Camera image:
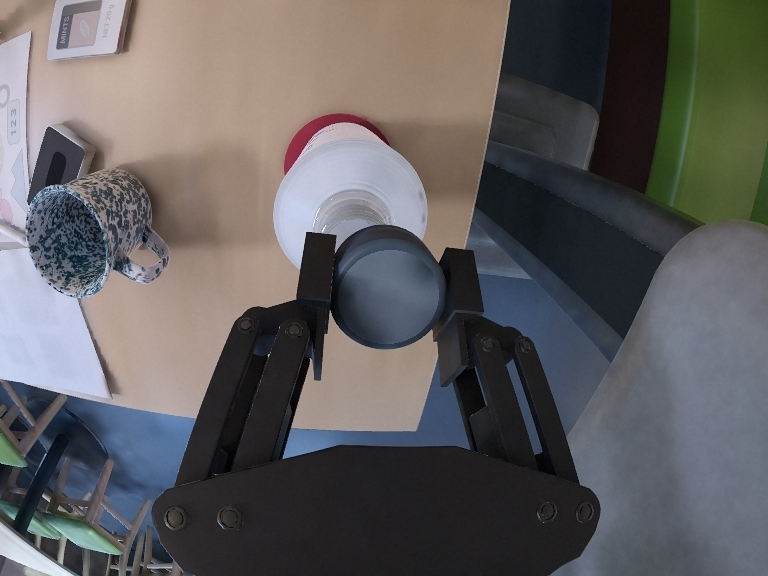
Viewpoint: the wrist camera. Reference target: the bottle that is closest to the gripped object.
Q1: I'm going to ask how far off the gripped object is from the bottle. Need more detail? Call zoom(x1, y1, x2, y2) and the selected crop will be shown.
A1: zoom(280, 190, 450, 360)
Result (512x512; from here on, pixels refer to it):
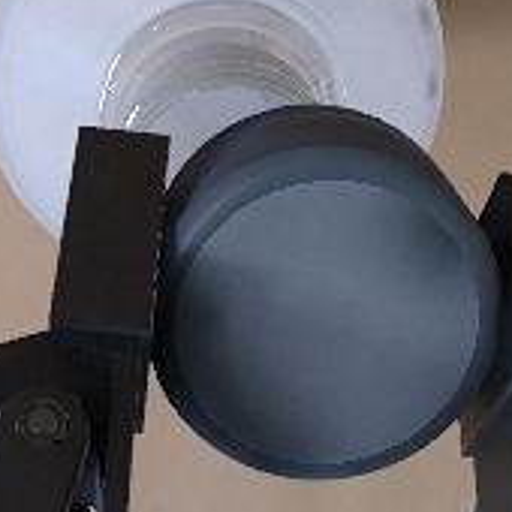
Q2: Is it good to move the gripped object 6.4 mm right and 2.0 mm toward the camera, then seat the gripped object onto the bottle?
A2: Not yet. That move goes the wrong way. Tilt the gripped object's back end 7 degrees away from the camera, pivoting on its leading end. Shift the gripped object 6.4 mm left and 2.0 mm toward the camera. Then guide it straight on.
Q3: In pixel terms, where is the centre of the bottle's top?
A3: (229, 186)
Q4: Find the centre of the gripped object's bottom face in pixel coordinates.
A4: (308, 259)
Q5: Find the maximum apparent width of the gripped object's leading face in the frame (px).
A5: 316 px
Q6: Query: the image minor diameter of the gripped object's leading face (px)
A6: 296 px
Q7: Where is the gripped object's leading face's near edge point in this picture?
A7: (278, 105)
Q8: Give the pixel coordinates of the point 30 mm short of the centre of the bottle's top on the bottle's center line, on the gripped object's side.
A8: (249, 320)
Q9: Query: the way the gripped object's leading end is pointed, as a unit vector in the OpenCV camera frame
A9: [-0.10, -0.36, 0.93]
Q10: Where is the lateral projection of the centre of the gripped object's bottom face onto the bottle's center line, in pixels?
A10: (239, 255)
